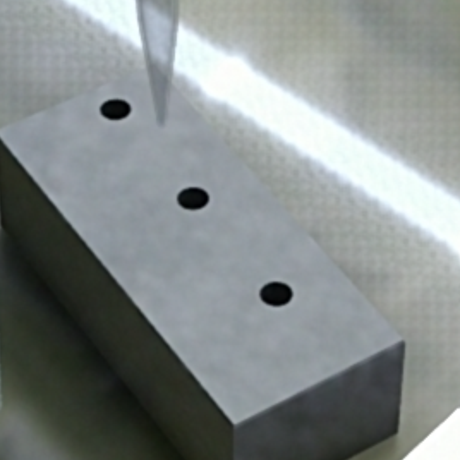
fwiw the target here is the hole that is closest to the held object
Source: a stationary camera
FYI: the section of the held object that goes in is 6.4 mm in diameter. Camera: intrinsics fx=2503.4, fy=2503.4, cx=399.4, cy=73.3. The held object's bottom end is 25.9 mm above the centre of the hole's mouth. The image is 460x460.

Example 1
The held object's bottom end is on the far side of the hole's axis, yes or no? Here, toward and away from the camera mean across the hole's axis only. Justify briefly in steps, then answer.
Bottom at (162, 124), hole at (193, 198)
Gap along the axis ≈ 25.9 mm
Pushed straight in, it lands at (163, 210)
Its miss has a component of 11.0 px to the near side
Scale that way ≈ 3.32 px/mm
Offset = 11.0 / 3.32 = 3.3 mm
Answer: No
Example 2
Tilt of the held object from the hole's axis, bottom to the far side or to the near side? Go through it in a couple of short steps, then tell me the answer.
If it were straight, the held object would be seen about 46° from end-on
It's seen about 37° from end-on
Its upper end leans 46 - 37 = 9° to the near side, so its bottom points to the far side
Answer: Far side
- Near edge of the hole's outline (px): (193, 210)
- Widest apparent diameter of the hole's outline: 33 px
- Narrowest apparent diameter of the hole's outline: 23 px
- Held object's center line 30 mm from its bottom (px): (158, 35)
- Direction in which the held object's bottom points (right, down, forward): [-0.05, 0.61, 0.79]
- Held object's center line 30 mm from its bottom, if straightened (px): (159, 17)
